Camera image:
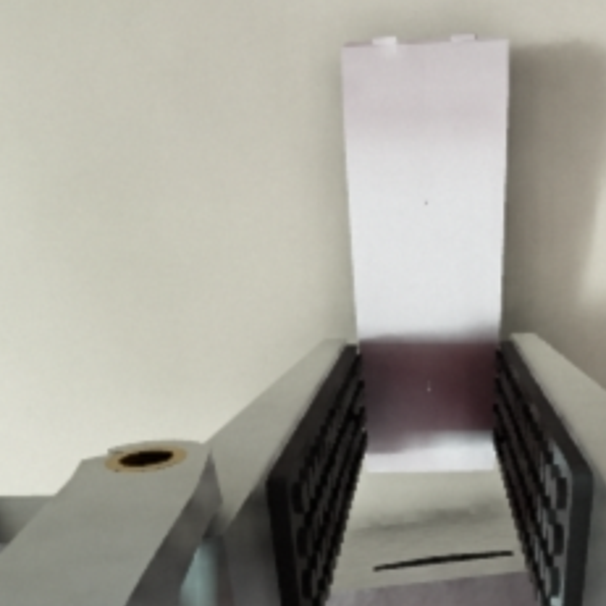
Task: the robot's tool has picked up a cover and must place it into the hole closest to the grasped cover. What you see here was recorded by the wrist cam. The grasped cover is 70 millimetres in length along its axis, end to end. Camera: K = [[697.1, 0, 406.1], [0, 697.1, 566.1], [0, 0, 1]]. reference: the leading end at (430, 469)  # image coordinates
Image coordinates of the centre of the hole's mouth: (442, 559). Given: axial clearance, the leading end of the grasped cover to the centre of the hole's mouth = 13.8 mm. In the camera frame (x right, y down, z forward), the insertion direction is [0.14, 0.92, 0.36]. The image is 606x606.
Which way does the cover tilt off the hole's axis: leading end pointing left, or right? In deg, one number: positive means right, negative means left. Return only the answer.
-6
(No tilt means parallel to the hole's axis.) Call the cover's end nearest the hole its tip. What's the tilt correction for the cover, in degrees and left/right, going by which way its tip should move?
6° right
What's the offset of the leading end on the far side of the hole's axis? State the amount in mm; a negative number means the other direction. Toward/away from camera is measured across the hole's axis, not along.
14.9
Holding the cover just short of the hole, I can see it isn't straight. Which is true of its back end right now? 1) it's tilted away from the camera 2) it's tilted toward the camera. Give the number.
2
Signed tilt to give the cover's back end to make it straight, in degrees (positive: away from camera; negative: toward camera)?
+8°
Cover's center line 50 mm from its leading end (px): (426, 184)
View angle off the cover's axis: 69 degrees
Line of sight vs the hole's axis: 69 degrees
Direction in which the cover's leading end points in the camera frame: [0.03, 0.88, 0.48]
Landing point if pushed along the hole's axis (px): (438, 534)
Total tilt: 10 degrees
